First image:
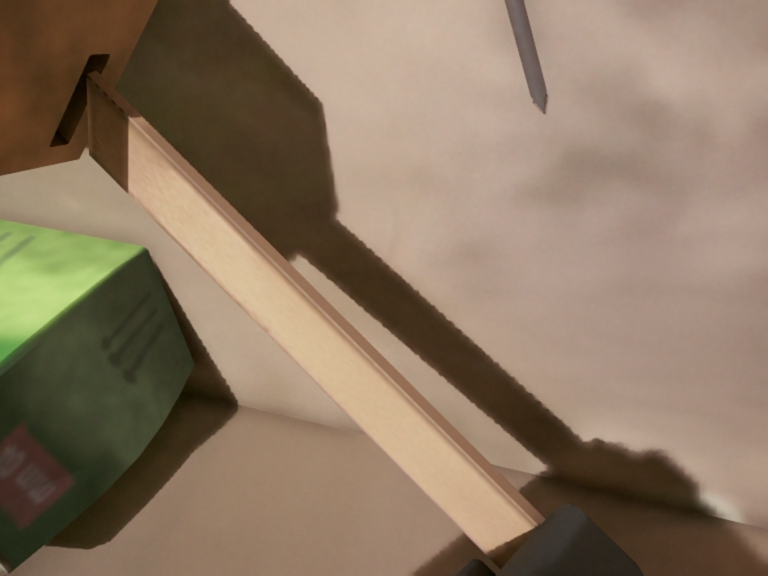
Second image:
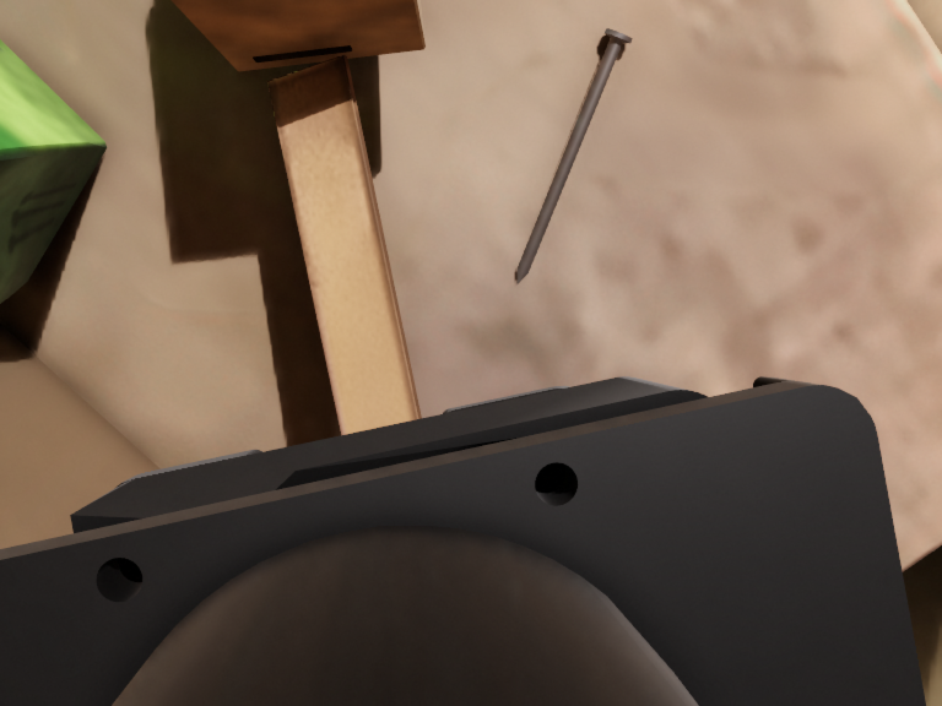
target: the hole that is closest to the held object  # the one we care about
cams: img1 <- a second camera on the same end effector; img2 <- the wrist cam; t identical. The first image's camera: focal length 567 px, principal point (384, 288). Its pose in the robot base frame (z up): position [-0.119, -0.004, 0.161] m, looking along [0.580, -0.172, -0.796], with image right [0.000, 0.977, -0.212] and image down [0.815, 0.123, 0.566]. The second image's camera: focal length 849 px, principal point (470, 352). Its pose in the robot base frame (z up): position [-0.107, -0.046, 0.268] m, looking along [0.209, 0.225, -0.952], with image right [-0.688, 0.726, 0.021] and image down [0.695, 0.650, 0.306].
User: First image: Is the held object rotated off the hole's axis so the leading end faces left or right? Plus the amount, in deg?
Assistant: left, 3°
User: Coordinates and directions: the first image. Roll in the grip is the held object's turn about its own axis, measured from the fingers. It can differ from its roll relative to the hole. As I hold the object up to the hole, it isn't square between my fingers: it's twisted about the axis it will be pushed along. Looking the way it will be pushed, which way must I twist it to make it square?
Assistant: Clockwise
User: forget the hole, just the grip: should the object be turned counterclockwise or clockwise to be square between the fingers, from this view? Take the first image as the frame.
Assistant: clockwise
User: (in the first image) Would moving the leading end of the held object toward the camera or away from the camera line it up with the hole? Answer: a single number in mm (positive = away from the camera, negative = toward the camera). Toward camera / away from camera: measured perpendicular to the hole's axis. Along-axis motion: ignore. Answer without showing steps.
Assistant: 0.2
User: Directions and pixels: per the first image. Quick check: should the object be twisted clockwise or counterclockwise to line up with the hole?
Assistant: clockwise
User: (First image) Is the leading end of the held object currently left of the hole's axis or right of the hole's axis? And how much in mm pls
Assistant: right, 0.3 mm
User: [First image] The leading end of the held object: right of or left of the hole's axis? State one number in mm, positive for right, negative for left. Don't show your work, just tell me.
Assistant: 0.3
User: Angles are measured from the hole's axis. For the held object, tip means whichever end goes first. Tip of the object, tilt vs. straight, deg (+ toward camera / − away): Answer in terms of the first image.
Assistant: -4°
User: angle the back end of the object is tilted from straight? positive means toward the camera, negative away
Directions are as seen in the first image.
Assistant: +4°
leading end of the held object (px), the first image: (92, 115)
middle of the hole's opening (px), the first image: (78, 102)
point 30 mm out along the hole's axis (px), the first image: (201, 242)
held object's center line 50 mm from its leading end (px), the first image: (310, 334)
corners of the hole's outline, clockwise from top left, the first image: (90, 54), (111, 53), (68, 144), (48, 147)
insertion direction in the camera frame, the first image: [-0.66, -0.75, -0.01]
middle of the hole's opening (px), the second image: (302, 54)
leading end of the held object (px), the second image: (306, 69)
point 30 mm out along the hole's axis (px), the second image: (320, 199)
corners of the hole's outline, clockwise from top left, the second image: (251, 57), (350, 45), (353, 51), (256, 62)
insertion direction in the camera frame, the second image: [-0.11, -0.99, -0.03]
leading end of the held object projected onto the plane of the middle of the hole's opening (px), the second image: (304, 54)
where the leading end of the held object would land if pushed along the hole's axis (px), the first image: (79, 101)
